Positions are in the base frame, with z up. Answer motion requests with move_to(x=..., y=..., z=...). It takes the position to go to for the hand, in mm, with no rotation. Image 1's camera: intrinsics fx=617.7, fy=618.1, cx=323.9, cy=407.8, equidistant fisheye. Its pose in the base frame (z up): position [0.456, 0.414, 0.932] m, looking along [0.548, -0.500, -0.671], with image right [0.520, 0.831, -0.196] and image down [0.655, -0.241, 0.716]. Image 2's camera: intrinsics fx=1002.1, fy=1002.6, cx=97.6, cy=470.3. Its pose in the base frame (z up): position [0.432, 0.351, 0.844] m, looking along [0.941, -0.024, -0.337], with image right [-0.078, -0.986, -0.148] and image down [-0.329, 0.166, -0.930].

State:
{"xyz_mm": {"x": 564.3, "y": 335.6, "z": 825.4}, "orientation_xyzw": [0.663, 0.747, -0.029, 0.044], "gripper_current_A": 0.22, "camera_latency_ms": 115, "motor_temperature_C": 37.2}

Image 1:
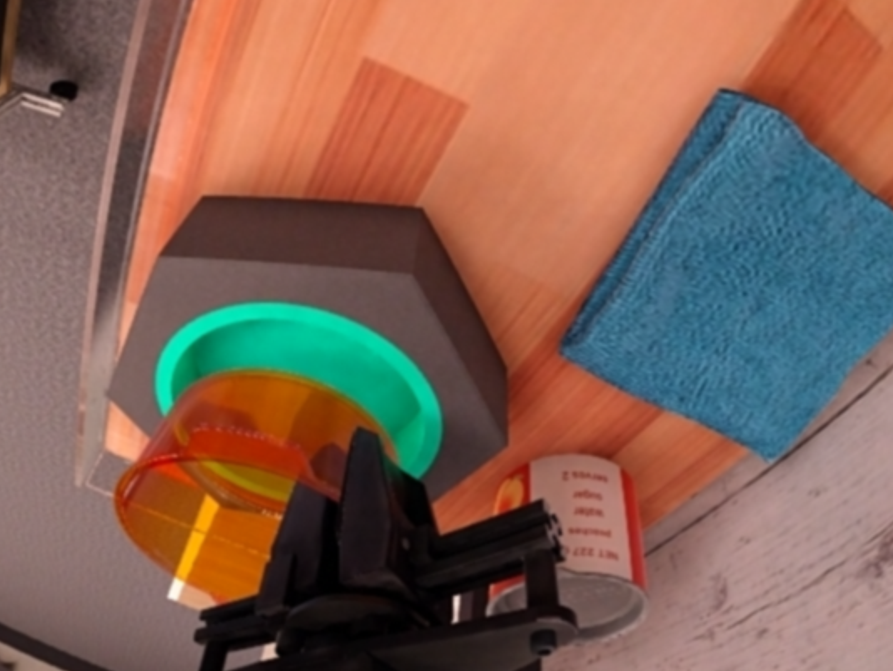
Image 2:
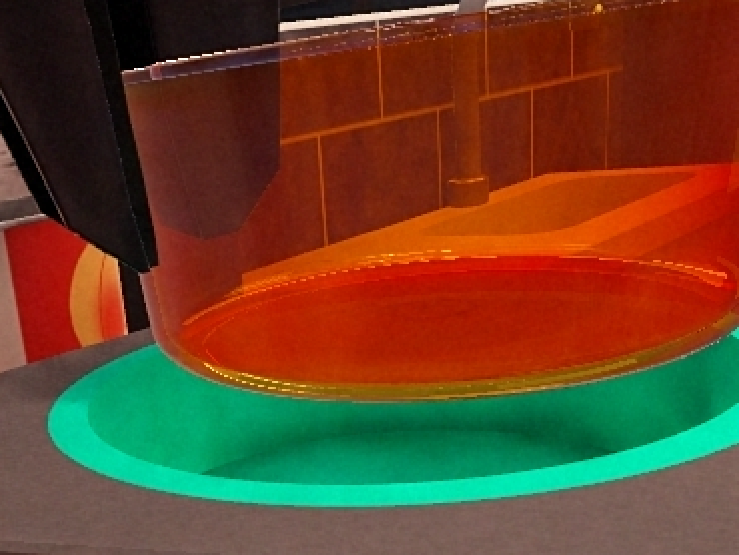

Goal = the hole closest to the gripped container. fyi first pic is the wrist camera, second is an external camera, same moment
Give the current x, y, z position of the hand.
{"x": 564.3, "y": 335.6, "z": 825.4}
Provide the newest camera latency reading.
115 ms
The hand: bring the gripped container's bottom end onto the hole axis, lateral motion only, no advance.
move_to(x=555.9, y=344.5, z=825.4)
